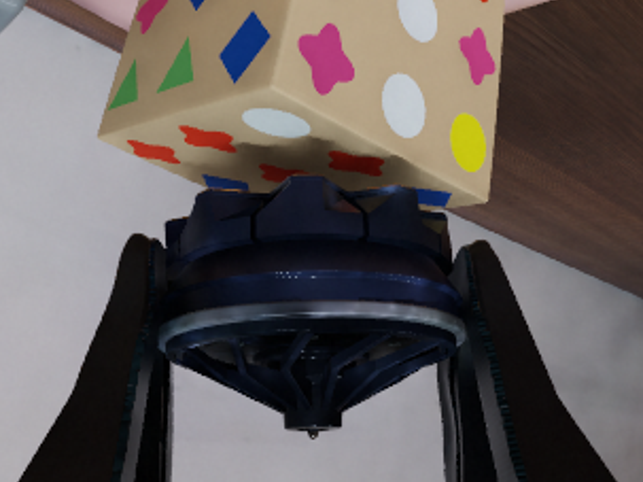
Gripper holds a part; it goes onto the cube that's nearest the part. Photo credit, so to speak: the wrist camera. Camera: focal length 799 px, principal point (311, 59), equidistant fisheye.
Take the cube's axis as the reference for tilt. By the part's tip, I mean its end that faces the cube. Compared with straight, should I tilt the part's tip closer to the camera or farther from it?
Closer to the camera.

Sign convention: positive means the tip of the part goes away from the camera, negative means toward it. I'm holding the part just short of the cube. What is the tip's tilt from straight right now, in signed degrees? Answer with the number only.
6.1

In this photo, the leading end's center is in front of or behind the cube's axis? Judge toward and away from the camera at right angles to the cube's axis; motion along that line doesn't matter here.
In front

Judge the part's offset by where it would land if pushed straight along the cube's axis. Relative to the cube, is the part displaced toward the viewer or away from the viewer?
Toward the viewer

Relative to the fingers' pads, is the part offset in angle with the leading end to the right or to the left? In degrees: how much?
1.2 degrees left

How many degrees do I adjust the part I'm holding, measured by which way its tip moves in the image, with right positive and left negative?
11.1°

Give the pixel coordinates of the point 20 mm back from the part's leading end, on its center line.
(308, 332)

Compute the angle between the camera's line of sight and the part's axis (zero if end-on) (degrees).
70.0

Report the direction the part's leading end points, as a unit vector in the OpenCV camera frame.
[-0.02, -0.85, 0.52]

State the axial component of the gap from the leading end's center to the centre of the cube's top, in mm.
10

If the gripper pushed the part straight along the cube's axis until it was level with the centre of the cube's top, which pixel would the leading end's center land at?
(315, 169)
